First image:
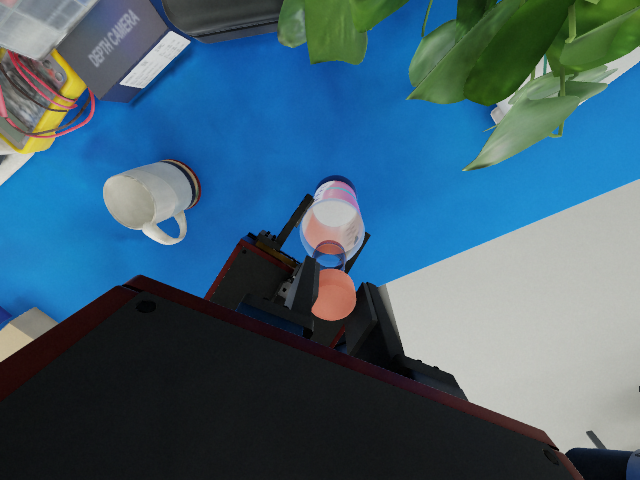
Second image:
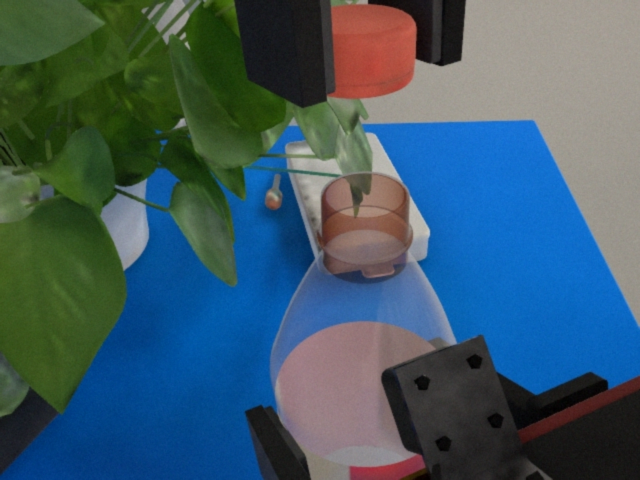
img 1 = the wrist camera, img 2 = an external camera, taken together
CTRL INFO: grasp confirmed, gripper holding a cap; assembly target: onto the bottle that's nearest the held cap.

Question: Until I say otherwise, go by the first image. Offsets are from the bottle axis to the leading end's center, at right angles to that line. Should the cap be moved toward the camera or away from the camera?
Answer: away from the camera

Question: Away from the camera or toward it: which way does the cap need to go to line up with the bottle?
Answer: away

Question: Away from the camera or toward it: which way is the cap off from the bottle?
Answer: toward

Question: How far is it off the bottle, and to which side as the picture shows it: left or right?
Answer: 3 mm to the right

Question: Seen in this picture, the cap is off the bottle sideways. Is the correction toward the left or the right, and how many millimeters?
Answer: Toward the left, 3 mm

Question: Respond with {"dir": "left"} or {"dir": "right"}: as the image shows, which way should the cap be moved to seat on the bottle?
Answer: {"dir": "left"}

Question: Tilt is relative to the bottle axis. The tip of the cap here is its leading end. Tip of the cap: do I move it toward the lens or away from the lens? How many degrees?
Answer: Toward the lens, 2°
